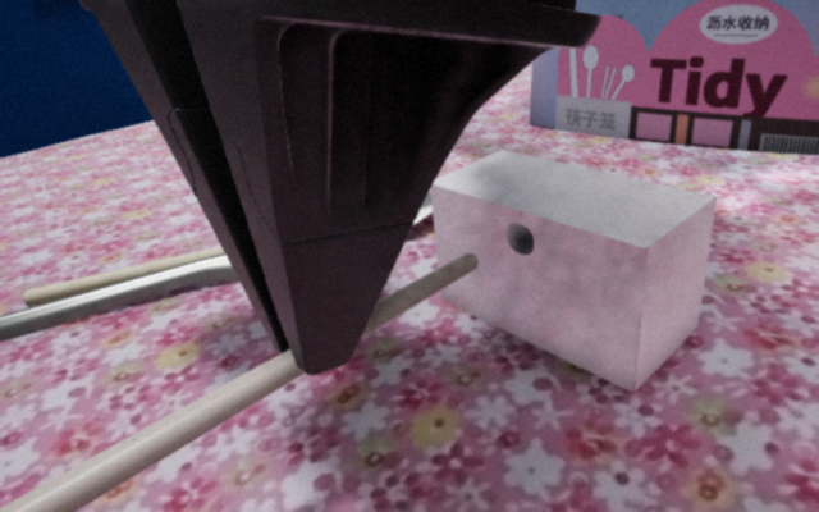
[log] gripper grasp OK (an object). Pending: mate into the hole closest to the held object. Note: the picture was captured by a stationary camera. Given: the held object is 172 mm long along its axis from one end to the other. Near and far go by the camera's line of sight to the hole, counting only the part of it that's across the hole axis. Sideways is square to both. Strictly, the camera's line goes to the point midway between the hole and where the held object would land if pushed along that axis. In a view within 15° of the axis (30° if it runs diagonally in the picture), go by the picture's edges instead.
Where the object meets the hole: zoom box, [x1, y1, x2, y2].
[420, 180, 600, 360]
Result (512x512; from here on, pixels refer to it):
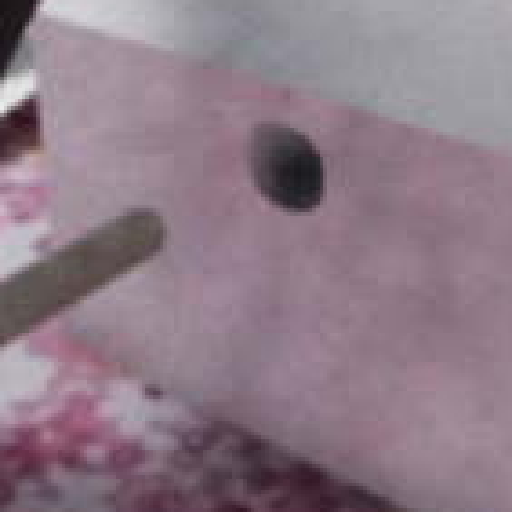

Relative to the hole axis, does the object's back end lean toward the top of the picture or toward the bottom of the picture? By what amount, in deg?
0 deg

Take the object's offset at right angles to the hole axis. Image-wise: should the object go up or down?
Down

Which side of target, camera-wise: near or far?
Near.

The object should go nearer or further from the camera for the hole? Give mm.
Further, 1.6 mm.

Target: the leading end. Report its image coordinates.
x=151, y=227

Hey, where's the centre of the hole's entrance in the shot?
x=285, y=167

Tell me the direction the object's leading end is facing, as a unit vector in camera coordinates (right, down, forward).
[0.74, -0.39, 0.55]

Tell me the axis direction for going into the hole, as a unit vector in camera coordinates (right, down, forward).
[0.74, -0.39, 0.55]

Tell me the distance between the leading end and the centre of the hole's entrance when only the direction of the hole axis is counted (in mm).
19.0

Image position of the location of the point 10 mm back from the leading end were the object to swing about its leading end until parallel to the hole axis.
x=72, y=273

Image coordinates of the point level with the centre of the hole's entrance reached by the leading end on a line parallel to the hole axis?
x=286, y=147
